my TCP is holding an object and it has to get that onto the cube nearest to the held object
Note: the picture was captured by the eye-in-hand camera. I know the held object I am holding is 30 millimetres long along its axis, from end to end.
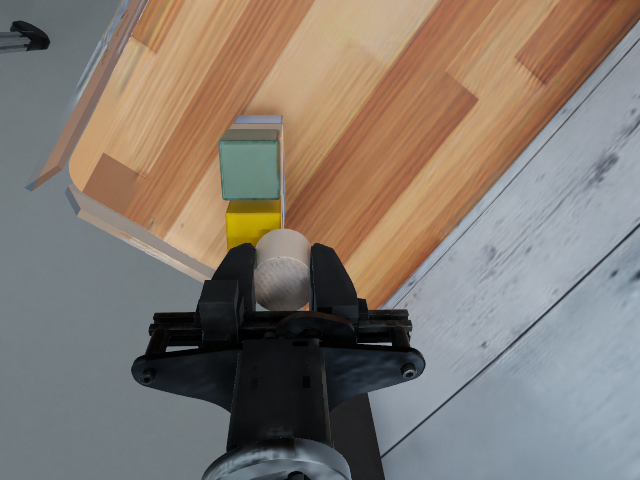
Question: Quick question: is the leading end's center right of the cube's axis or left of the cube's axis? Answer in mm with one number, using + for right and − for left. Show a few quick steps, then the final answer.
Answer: Leading end at (283, 254), cube at (253, 238)
Gap along the axis ≈ 13.0 mm
Pushed straight on, it lands at (284, 243)
Its miss has a component of 31.0 px right
Scale that way ≈ 1.95 px/mm
Offset = 31.0 / 1.95 = 15.9 mm
Answer: 15.9
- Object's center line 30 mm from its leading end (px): (282, 286)
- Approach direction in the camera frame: [-0.05, -0.42, 0.90]
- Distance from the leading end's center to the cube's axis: 15.9 mm
